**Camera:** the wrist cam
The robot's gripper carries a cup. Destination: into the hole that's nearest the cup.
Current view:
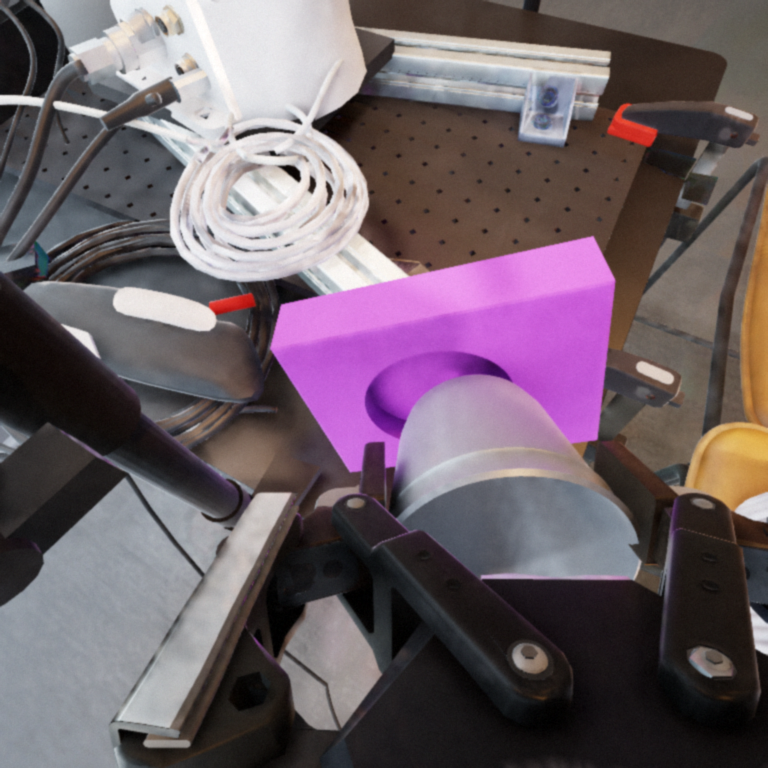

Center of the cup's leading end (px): (471, 430)
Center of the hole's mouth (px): (439, 403)
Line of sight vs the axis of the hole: 52°
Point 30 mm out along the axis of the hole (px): (443, 462)
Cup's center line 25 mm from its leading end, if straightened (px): (477, 482)
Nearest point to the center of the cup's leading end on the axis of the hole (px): (440, 425)
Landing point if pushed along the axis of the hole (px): (468, 409)
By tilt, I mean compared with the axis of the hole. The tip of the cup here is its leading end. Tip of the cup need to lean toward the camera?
Yes
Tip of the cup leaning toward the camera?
No
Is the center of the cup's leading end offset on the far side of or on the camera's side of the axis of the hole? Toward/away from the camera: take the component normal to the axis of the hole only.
Far side
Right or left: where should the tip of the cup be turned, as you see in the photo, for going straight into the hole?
right
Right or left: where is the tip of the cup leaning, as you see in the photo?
left
